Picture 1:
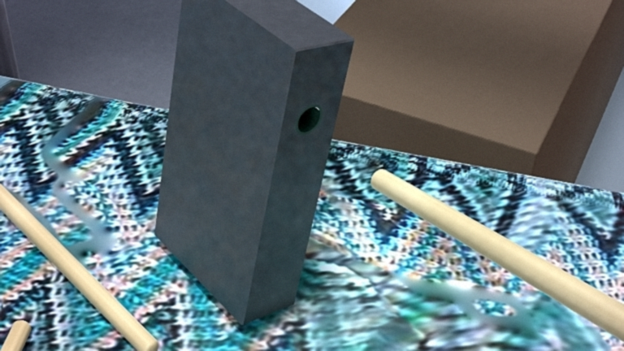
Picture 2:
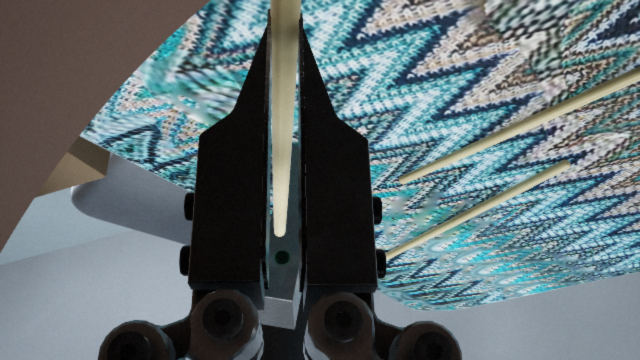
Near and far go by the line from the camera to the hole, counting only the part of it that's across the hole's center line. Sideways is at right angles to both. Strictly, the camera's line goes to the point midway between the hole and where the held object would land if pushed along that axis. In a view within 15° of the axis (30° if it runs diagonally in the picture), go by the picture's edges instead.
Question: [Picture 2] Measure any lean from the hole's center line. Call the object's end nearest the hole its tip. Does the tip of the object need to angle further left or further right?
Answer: Further right

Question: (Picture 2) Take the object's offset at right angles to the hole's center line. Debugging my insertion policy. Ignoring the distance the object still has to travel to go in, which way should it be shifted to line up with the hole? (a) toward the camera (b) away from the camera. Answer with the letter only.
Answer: a

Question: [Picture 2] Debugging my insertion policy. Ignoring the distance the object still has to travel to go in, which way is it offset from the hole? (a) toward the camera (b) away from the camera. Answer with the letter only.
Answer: b

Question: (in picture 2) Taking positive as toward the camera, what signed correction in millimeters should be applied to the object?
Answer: +2.1 mm

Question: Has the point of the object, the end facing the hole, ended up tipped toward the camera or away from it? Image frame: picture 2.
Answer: Away from it

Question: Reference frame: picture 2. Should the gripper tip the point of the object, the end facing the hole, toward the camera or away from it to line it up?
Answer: Toward the camera
